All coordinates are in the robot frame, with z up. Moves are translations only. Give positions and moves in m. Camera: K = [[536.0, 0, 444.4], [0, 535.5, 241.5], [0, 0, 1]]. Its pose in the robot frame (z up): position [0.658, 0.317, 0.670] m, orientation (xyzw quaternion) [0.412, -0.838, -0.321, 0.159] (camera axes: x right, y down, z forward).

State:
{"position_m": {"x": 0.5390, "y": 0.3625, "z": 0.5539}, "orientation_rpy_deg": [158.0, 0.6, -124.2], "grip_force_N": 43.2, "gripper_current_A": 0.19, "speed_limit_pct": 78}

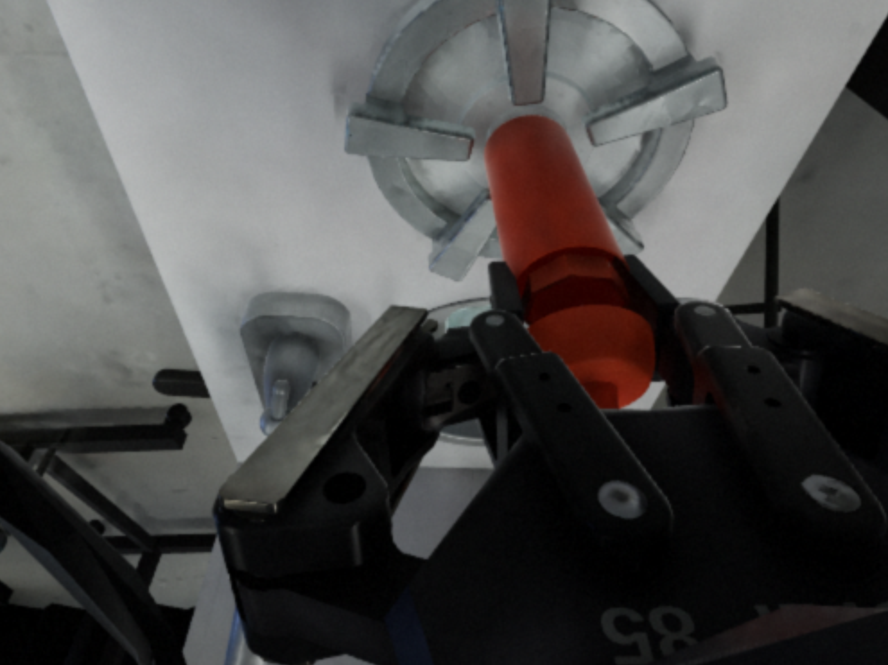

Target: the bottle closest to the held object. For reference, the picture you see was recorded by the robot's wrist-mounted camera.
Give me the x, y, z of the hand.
{"x": 0.5390, "y": 0.3625, "z": 0.5539}
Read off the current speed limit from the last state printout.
78%
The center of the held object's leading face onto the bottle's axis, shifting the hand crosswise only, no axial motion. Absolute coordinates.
{"x": 0.5388, "y": 0.3620, "z": 0.5539}
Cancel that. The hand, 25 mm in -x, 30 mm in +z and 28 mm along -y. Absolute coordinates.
{"x": 0.5140, "y": 0.3345, "z": 0.5839}
